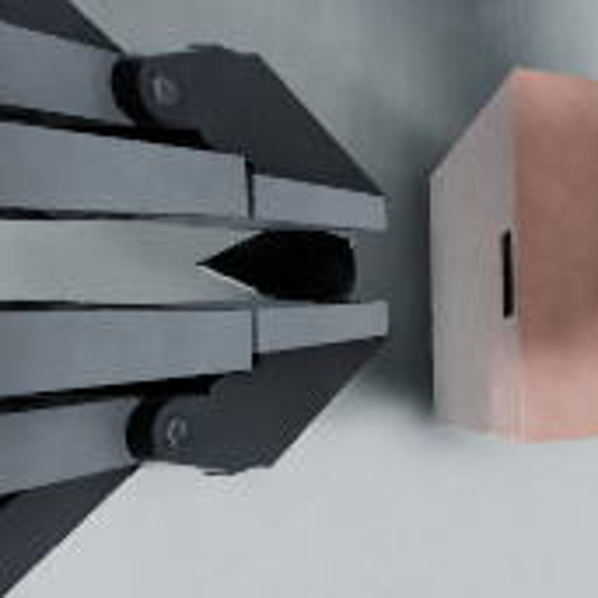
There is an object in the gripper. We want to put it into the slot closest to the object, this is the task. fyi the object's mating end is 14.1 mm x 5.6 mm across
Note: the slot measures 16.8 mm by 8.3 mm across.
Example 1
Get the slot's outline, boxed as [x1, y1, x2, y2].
[501, 228, 513, 318]

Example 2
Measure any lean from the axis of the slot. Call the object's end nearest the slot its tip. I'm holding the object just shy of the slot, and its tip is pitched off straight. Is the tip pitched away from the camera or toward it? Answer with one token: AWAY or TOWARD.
TOWARD

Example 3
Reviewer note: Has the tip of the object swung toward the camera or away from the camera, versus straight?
The tip has swung 14° toward the camera.

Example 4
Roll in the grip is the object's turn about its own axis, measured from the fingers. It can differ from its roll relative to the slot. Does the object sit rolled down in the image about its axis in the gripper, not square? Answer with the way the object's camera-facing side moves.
no

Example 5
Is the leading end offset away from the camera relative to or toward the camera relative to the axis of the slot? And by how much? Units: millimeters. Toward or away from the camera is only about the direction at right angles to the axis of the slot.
Unclear from this view: probably between 7.0 mm toward and 5.0 mm away. A closer look or another angle would help.

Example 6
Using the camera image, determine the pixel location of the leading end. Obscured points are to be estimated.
x=357, y=269

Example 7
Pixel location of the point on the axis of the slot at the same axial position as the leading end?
x=358, y=270

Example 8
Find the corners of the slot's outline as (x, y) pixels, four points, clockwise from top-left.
x=501, y=235, x=511, y=228, x=513, y=315, x=503, y=318

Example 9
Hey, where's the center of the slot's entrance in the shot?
x=507, y=274

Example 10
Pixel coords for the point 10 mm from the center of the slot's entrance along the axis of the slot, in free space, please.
x=454, y=272

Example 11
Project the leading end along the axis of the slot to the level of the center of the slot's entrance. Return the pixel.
x=503, y=272

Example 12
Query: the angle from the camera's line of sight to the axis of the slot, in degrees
76 degrees

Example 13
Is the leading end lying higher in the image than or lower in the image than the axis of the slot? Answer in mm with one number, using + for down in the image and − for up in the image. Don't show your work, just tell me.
-0.3

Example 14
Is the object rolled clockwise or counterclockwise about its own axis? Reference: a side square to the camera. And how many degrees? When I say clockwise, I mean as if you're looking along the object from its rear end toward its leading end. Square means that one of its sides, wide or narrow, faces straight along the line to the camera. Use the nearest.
counterclockwise, 15 degrees
